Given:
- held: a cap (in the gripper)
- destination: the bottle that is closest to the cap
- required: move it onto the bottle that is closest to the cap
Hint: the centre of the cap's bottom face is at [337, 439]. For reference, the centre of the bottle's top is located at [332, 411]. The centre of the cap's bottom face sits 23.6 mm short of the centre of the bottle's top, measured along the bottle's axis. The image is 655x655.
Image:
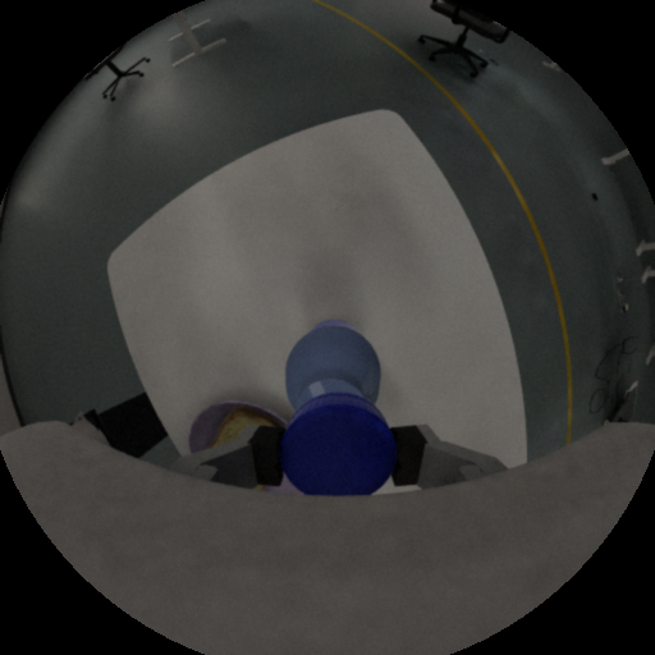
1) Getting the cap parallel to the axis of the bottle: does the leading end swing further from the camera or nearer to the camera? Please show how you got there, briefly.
Leading end at [337, 439]
10 mm back along its center line: [337, 450]
If it were straight, that would be at [338, 453]
The difference has a component of 2.9 px nearer to the camera
At about 2.21 px/mm, that's 2.9 / 2.21 = 1.3 mm
Its tail end leans asin(1.3 / 10) = 7° that way, so its leading end points further from the camera
Final answer: Nearer
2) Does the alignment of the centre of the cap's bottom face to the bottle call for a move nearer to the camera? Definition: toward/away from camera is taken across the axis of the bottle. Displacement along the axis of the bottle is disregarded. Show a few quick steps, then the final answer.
Leading end at [337, 439], bottle at [332, 411]
Gap along the axis ≈ 23.6 mm
Pushed straight on, it lands at [337, 415]
Its miss has a component of 3.5 px further from the camera
Scale that way ≈ 1.83 px/mm
Offset = 3.5 / 1.83 = 1.9 mm
Final answer: Yes
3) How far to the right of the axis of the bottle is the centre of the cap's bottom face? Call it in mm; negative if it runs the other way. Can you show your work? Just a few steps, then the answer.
Leading end at [337, 439], bottle at [332, 411]
Gap along the axis ≈ 23.6 mm
Pushed straight on, it lands at [337, 415]
Its miss has a component of 4.6 px to the right
Scale that way ≈ 2.06 px/mm
Offset = 4.6 / 2.06 = 2.2 mm
Final answer: 2.2
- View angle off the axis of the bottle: 24°
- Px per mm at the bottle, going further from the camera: 1.8
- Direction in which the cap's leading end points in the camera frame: [0.04, 0.06, 1.00]
